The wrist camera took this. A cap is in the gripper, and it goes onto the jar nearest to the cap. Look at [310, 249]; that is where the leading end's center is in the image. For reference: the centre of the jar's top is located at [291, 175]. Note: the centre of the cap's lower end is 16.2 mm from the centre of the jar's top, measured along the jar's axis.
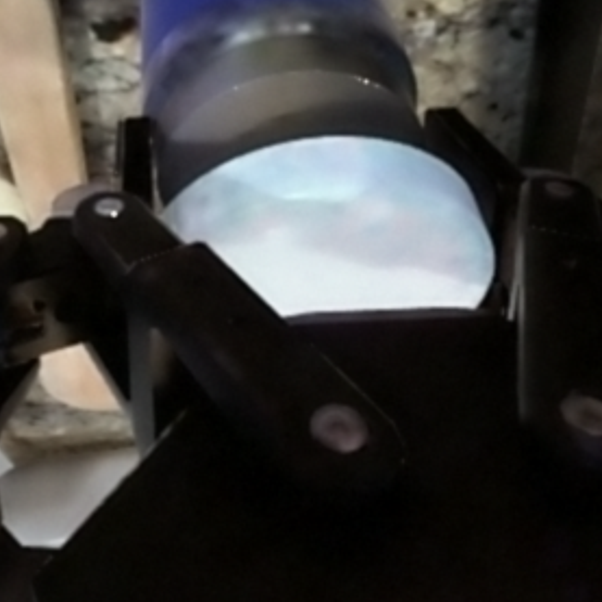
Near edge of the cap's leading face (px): [286, 141]
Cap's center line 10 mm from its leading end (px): [319, 294]
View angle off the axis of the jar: 50°
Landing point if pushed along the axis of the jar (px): [296, 186]
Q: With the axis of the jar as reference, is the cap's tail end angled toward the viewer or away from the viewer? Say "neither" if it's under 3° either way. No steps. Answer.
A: neither
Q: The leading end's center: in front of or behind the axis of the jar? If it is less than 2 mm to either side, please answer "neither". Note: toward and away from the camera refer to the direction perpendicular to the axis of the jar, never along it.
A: Behind
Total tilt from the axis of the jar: 1°
